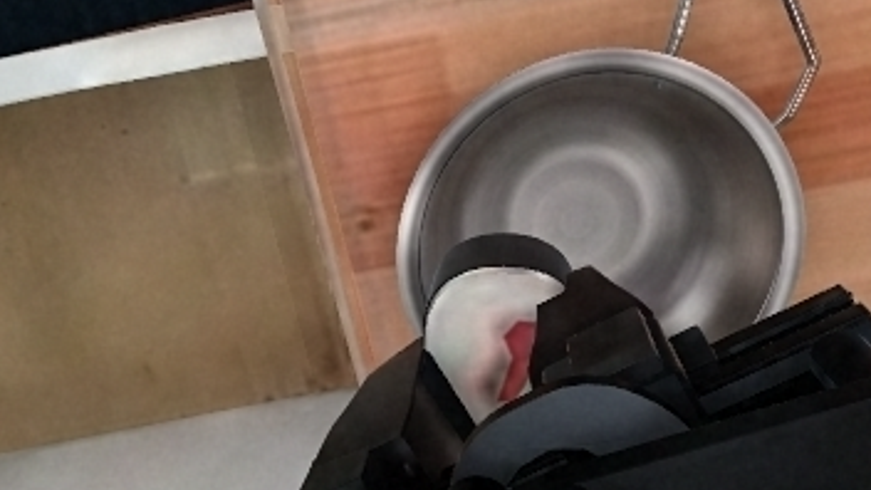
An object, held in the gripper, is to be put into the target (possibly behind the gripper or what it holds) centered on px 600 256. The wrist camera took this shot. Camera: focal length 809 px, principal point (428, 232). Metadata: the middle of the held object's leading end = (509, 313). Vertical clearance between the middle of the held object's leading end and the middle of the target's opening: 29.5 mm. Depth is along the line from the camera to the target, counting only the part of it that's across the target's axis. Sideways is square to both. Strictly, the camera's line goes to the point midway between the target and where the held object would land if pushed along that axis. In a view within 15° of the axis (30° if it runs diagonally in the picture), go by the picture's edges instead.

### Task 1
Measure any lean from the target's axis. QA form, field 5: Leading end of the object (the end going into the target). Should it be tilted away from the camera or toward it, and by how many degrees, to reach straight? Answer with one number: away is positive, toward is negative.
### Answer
-4.3°
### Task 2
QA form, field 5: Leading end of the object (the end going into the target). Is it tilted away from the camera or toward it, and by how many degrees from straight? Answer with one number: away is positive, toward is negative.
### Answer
4.3°
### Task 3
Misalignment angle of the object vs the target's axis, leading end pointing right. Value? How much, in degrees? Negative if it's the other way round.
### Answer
5.7
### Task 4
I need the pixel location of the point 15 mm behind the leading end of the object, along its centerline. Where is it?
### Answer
(509, 344)
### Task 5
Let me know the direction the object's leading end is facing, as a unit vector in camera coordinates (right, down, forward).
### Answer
[0.09, -0.28, 0.95]
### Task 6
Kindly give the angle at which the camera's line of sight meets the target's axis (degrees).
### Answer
23.7 degrees
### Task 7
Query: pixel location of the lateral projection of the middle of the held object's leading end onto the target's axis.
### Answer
(634, 305)
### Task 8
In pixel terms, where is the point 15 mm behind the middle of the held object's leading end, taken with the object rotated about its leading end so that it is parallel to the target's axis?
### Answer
(519, 346)
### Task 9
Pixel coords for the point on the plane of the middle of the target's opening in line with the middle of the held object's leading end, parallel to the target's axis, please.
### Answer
(493, 262)
